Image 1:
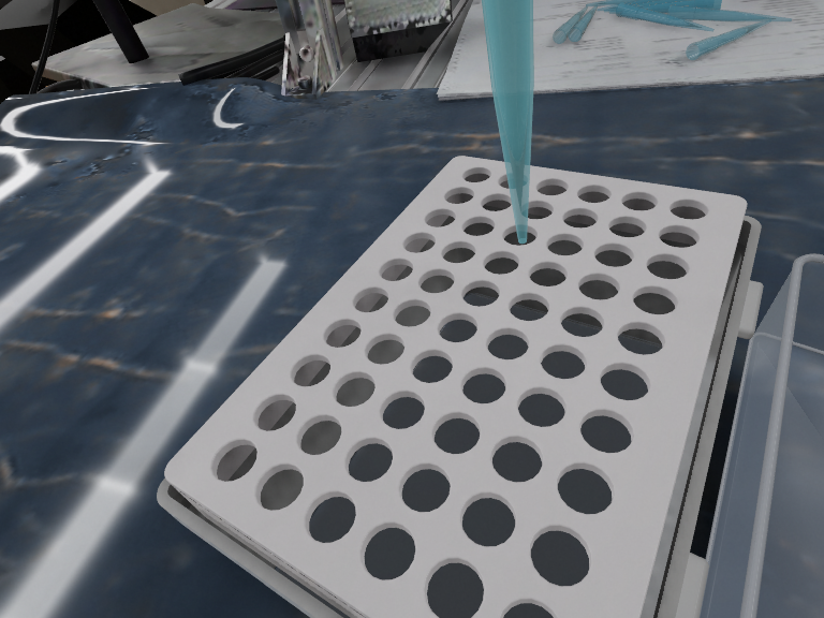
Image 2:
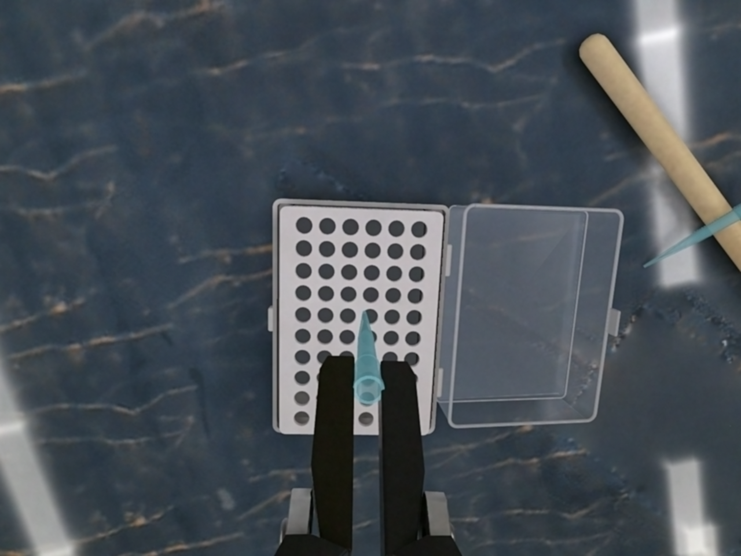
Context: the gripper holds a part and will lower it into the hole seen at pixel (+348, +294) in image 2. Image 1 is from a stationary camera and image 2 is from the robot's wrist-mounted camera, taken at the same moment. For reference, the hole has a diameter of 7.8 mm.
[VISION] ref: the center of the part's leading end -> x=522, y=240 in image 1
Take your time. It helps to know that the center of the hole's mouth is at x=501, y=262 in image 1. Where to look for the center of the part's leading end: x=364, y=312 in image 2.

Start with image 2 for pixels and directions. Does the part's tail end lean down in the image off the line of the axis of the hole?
Yes

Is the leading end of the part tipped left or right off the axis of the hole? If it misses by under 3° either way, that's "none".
none

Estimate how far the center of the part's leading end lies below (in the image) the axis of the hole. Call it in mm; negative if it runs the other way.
5.6
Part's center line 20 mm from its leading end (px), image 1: x=517, y=149
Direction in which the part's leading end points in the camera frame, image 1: [0.21, 0.65, 0.73]
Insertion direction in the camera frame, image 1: [0.15, 0.70, 0.70]
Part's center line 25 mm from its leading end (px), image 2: x=365, y=333
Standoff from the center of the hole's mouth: 11.6 mm
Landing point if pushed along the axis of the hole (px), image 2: x=363, y=305
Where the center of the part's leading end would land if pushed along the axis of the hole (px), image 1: x=522, y=285
